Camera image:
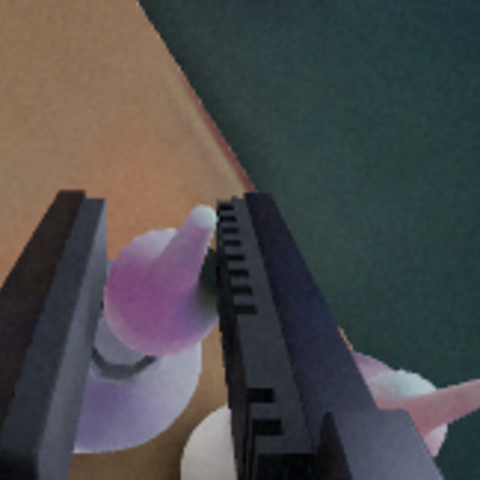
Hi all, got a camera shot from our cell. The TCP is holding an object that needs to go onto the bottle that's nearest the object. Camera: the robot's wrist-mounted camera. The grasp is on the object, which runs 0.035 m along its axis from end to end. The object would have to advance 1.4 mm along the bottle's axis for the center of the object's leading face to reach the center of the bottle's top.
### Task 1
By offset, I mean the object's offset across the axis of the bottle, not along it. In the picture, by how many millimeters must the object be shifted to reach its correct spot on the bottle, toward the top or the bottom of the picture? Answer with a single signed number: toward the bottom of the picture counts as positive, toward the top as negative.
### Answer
+4.5 mm

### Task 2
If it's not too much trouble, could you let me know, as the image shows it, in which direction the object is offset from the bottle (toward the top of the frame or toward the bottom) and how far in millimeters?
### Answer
Toward the top of the frame, 4.5 mm

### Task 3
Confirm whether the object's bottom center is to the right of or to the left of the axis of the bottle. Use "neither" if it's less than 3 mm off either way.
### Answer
right

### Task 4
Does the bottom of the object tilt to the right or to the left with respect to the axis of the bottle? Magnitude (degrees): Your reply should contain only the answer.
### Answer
right, 1.2°

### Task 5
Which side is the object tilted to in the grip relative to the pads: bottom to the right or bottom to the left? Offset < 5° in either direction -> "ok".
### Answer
left

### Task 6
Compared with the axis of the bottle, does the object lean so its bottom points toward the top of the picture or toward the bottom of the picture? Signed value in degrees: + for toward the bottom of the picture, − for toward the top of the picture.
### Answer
0.7
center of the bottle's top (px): [122, 333]
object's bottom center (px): [158, 302]
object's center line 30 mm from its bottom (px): [191, 231]
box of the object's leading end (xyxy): [102, 249, 214, 358]
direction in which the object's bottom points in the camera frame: [-0.18, 0.34, 0.92]
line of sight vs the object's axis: 16.2°
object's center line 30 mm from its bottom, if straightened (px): [197, 235]
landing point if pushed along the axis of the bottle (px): [157, 305]
